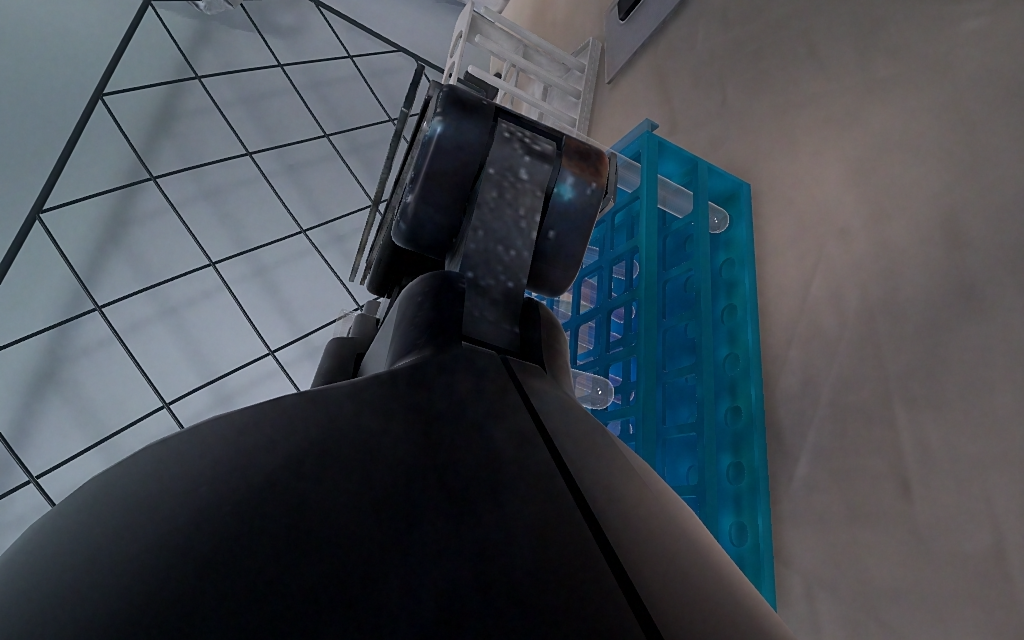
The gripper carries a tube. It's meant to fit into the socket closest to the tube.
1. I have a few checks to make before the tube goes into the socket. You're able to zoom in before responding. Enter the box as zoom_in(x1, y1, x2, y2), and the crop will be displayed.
zoom_in(530, 330, 690, 490)
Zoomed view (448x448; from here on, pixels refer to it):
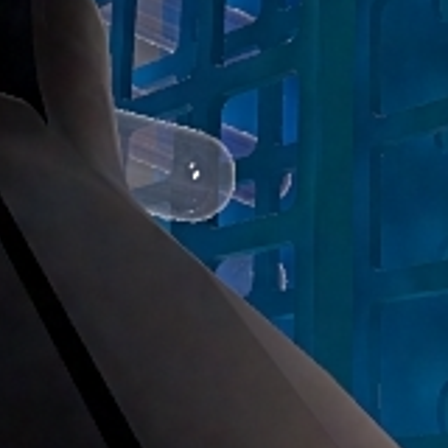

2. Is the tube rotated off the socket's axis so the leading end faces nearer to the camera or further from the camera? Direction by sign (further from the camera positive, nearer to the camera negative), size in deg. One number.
-1.0
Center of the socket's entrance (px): (249, 149)
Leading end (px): (226, 184)
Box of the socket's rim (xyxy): [203, 65, 298, 230]
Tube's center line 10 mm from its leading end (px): (163, 169)
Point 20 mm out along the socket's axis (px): (125, 114)
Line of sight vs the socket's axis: 52.7°
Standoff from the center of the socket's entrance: 2.4 mm
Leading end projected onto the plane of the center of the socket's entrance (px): (240, 188)
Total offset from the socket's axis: 5.3 mm
